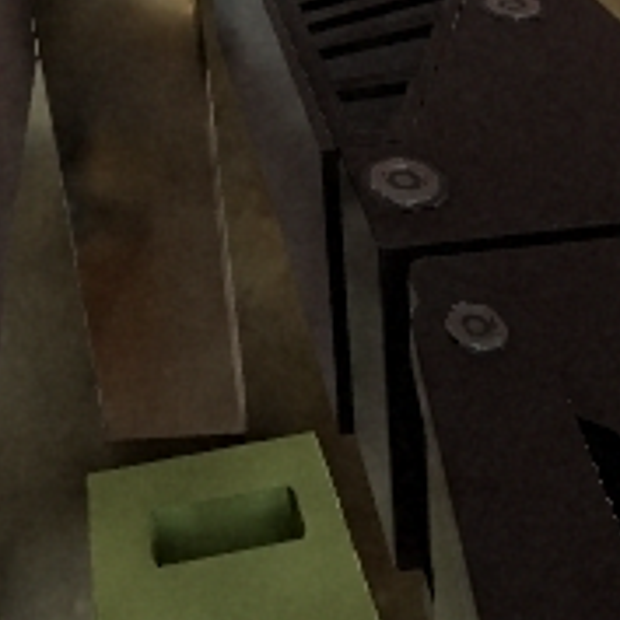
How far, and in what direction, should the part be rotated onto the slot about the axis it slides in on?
10.7 degrees counterclockwise
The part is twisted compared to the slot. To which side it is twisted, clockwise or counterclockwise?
Clockwise
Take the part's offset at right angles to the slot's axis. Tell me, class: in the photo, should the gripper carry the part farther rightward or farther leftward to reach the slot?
It should carry it farther rightward.
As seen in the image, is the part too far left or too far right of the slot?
Too far left
